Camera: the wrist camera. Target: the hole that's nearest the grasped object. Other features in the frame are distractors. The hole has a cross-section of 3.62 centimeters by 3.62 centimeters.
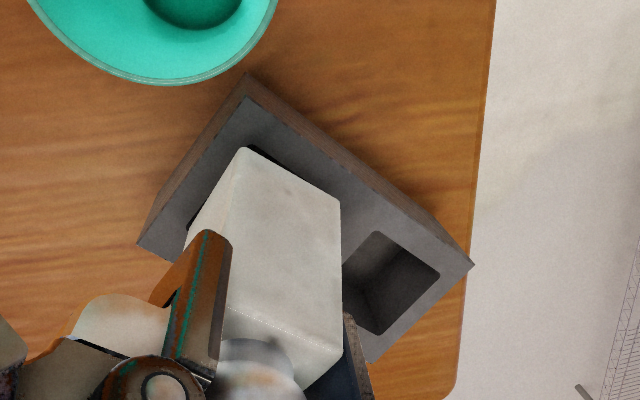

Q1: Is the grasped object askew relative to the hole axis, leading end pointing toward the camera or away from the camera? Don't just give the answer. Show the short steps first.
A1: If it were straight, the grasped object would be seen about 28° from end-on
It's seen about 32° from end-on
Its rear end leans 32 - 28 = 4° away from the camera, so its leading end points toward the camera
Final answer: toward
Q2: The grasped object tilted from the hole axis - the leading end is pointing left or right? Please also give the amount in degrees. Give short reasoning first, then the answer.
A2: Leading end at [264, 215]
50 mm back along its center line: [247, 343]
If it were straight, that would be at [274, 329]
The difference has a component of 28.5 px left
At about 4.88 px/mm, that's 28.5 / 4.88 = 5.8 mm
Its rear end leans asin(5.8 / 50) = 7° that way, so its leading end points right
Final answer: right, 7°
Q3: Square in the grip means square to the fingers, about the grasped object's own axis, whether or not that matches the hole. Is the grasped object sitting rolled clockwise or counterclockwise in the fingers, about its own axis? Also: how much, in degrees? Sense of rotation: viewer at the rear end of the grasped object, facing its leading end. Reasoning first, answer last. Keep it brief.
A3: Across its leading end, its midline runs from [213, 189] to [310, 240]
Square in the fingers, that would run from [216, 184] to [307, 244]
So it's rolled about 6° counterclockwise
Final answer: counterclockwise, 6°
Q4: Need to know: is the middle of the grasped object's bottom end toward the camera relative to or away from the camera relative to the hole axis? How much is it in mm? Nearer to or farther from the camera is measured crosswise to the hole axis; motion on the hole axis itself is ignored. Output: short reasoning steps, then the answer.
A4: Leading end at [264, 215], hole at [263, 216]
Gap along the axis ≈ 4.0 mm
Pushed straight in, it lands at [263, 210]
Its miss has a component of 6.4 px toward the camera
Scale that way ≈ 2.74 px/mm
Offset = 6.4 / 2.74 = 2.3 mm
Final answer: toward, 2.3 mm
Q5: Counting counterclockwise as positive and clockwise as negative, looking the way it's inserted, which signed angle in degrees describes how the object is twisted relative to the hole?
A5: 6°
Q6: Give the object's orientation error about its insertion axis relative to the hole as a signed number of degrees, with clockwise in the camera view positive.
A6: -6°
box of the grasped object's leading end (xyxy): [187, 143, 342, 275]
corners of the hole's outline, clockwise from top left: [250, 141], [340, 204], [274, 279], [183, 229]
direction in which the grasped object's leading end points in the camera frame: [-0.05, -0.50, 0.87]
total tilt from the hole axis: 8°
